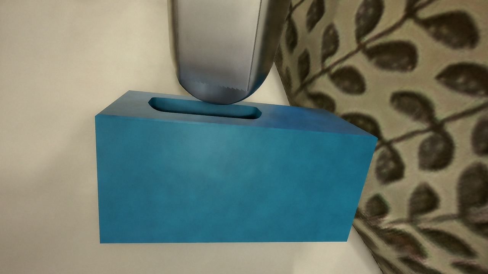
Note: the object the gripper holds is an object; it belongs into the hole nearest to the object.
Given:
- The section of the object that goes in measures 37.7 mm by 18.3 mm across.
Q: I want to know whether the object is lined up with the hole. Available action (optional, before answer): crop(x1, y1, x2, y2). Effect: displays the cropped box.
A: crop(110, 0, 350, 240)
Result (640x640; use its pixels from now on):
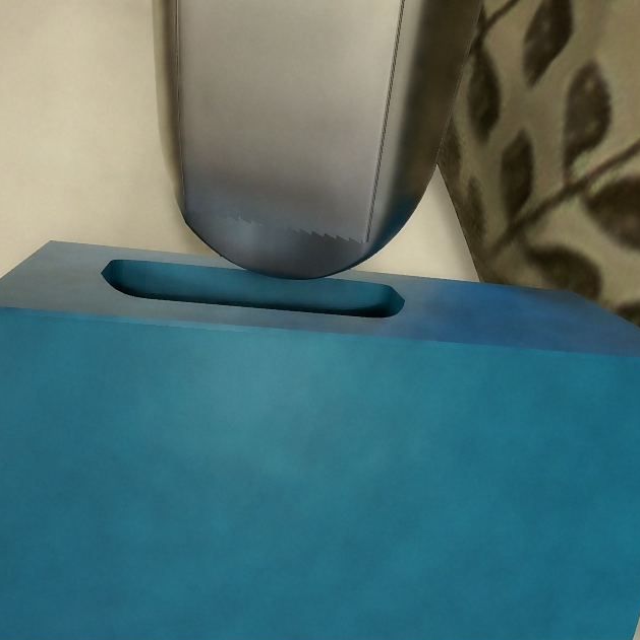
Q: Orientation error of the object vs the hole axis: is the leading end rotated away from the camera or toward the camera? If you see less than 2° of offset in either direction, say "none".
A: Away
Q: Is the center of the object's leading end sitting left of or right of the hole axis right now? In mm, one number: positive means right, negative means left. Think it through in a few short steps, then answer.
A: Leading end at (283, 269), hole at (259, 287)
Gap along the axis ≈ 3.0 mm
Pushed straight in, it lands at (281, 291)
Its miss has a component of 22.7 px right
Scale that way ≈ 7.33 px/mm
Offset = 22.7 / 7.33 = 3.1 mm
Final answer: 3.1
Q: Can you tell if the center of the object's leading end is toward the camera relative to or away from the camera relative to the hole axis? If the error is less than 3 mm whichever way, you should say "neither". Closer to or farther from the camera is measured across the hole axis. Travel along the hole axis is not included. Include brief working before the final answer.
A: Leading end at (283, 269), hole at (259, 287)
Gap along the axis ≈ 3.0 mm
Pushed straight in, it lands at (281, 291)
Its miss has a component of 1.0 px toward the camera
Scale that way ≈ 1.64 px/mm
Offset = 1.0 / 1.64 = 0.6 mm
Final answer: neither
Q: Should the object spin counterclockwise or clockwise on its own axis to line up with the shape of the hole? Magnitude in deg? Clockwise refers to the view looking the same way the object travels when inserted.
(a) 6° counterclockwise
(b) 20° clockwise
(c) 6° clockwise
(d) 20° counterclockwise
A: d
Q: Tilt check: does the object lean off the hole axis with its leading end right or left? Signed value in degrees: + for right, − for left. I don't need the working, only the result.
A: 0
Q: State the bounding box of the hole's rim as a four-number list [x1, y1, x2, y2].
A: [103, 259, 405, 317]
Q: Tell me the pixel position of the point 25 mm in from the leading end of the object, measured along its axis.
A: (302, 74)
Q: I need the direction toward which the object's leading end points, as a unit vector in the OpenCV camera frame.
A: [-0.13, 0.91, 0.40]
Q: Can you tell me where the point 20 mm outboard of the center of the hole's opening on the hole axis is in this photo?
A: (273, 137)
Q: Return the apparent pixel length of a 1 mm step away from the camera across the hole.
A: 1.6
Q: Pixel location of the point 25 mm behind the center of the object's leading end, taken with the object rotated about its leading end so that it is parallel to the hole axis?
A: (303, 74)
